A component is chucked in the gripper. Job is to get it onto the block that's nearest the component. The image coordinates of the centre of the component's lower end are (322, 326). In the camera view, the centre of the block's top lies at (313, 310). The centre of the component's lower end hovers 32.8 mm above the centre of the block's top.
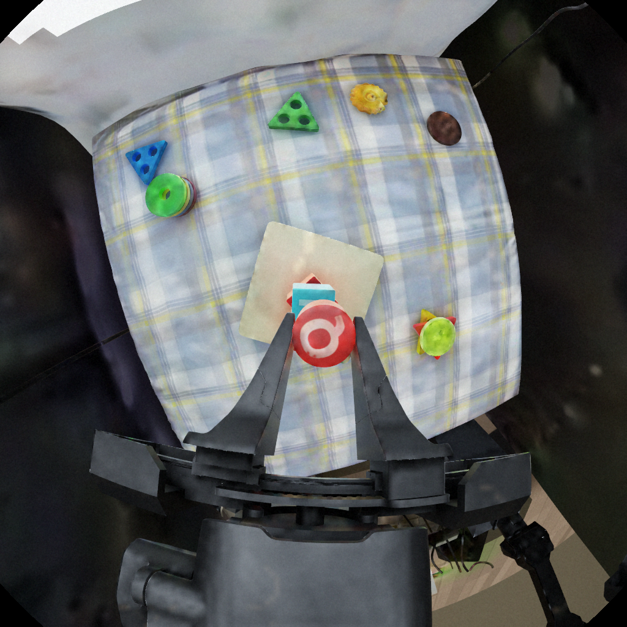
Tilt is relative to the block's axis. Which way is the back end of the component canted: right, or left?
It's canted left.
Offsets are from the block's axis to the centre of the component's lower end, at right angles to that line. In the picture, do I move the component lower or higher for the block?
Move it higher in the picture.
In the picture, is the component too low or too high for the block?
It's too low in the picture.
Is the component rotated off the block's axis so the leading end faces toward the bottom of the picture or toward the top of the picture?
down
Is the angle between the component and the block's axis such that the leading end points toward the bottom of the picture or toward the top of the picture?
down
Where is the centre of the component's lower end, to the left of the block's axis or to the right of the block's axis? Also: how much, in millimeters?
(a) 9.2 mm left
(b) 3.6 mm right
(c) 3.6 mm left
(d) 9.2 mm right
b
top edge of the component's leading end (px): (323, 299)
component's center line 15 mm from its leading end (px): (323, 331)
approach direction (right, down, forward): [-0.06, -0.23, 0.97]
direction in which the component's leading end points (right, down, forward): [0.02, -0.14, 0.99]
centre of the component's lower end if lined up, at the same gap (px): (316, 323)
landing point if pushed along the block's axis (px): (318, 312)
